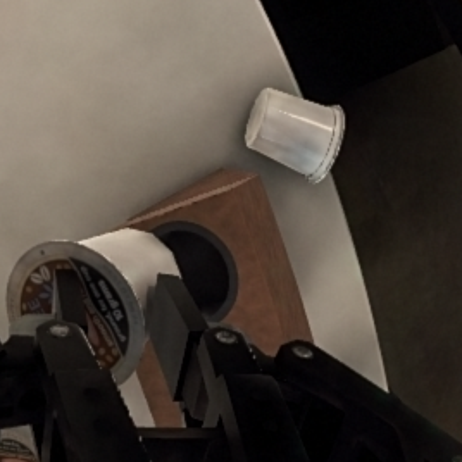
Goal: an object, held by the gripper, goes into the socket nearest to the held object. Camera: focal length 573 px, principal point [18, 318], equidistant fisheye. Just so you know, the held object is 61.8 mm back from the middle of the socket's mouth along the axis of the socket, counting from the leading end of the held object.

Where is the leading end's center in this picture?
[136, 276]
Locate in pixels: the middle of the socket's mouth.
[183, 277]
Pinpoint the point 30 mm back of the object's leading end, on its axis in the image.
[95, 303]
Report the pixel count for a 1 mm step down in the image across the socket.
2.0
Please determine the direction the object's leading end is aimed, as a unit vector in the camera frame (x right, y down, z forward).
[0.60, -0.35, 0.72]
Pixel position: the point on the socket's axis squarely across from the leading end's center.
[126, 323]
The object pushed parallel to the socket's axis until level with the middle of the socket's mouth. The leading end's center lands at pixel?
[193, 238]
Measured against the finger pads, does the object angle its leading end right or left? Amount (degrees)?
right, 37 degrees
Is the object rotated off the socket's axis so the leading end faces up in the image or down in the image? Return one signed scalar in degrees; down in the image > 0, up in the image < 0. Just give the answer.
-1
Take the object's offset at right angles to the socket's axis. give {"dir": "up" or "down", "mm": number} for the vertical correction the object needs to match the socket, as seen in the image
{"dir": "down", "mm": 19.8}
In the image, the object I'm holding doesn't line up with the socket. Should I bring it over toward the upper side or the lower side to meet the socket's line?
lower
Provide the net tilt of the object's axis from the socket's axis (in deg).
1 degree
